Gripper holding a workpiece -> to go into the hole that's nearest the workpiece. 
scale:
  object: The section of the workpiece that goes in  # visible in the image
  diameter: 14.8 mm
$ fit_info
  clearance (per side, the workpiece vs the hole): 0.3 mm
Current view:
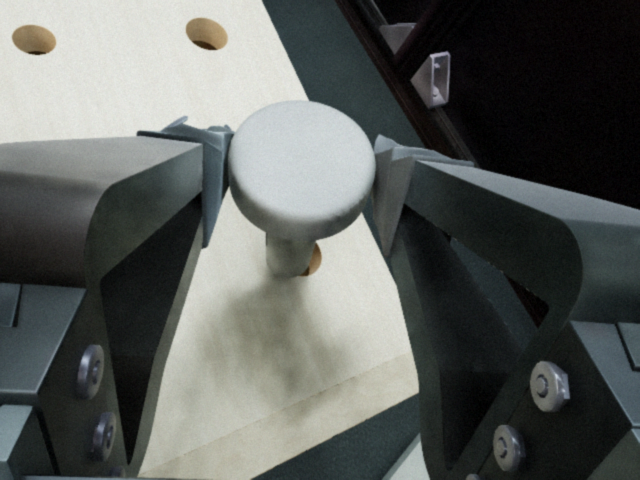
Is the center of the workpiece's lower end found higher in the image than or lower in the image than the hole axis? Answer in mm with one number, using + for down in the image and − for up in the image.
2.9
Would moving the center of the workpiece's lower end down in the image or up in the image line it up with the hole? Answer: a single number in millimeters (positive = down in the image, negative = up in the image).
-2.9
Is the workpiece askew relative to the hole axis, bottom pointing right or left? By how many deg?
right, 14°
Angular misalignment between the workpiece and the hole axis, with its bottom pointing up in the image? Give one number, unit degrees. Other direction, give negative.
-2
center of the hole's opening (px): (299, 254)
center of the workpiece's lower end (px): (287, 257)
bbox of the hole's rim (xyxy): [277, 232, 321, 276]
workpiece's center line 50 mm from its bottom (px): (301, 167)
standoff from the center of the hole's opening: 2.2 mm
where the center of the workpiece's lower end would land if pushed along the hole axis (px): (285, 260)
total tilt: 14°
